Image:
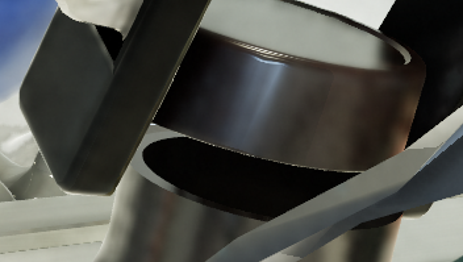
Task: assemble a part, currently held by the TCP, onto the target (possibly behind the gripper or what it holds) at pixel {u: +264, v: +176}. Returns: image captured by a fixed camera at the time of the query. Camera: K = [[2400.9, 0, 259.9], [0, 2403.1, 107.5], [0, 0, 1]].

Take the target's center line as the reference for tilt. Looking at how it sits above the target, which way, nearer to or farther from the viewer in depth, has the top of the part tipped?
Away from the viewer
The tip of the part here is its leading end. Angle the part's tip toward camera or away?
away
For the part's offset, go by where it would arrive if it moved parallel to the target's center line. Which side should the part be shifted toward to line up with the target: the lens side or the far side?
the far side
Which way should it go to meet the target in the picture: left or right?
Right
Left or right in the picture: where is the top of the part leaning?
Right
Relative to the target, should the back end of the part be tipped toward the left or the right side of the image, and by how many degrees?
Toward the left side, 4 degrees
